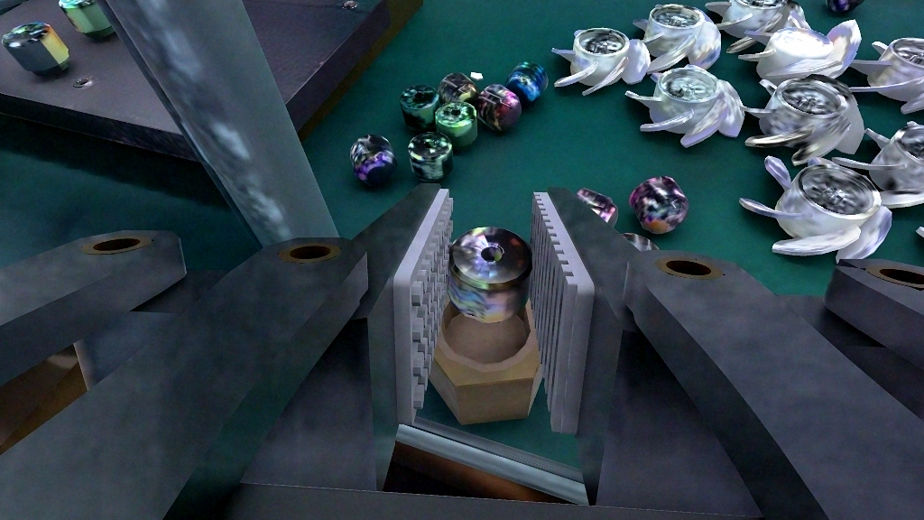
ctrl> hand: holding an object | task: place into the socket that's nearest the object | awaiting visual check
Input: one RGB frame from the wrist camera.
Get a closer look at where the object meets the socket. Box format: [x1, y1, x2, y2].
[370, 210, 590, 430]
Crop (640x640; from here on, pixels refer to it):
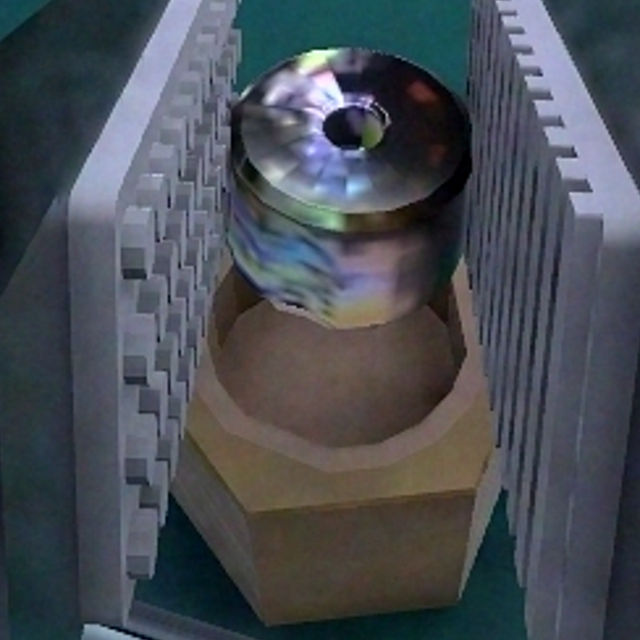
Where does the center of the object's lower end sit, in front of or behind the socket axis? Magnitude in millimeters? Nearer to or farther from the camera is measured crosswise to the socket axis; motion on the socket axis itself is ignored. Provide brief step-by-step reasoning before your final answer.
Lower end at [341, 266], socket at [337, 326]
Gap along the axis ≈ 19.6 mm
Pushed straight in, it lands at [343, 375]
Its miss has a component of 49.1 px toward the viewer
Scale that way ≈ 9.39 px/mm
Offset = 49.1 / 9.39 = 5.2 mm
So: In front, 5.2 mm
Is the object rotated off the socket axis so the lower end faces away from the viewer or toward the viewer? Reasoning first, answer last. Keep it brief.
Lower end at [341, 266]
10 mm back along its center line: [348, 186]
If it were straight, that would be at [339, 198]
The difference has a component of 11.8 px away from the viewer
At about 10.7 px/mm, that's 11.8 / 10.7 = 1.1 mm
Its top leans asin(1.1 / 10) = 6° that way, so its lower end points toward the viewer
So: Toward
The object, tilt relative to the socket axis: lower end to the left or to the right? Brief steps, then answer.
Lower end at [341, 266]
10 mm back along its center line: [348, 186]
If it were straight, that would be at [339, 198]
The difference has a component of 8.6 px to the right
At about 12.95 px/mm, that's 8.6 / 12.95 = 0.7 mm
Its top leans asin(0.7 / 10) = 4° that way, so its lower end points to the left
So: Left
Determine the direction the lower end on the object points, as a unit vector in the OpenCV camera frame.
[-0.01, 0.68, 0.73]
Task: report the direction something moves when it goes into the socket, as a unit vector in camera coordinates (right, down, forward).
[0.05, 0.59, 0.80]
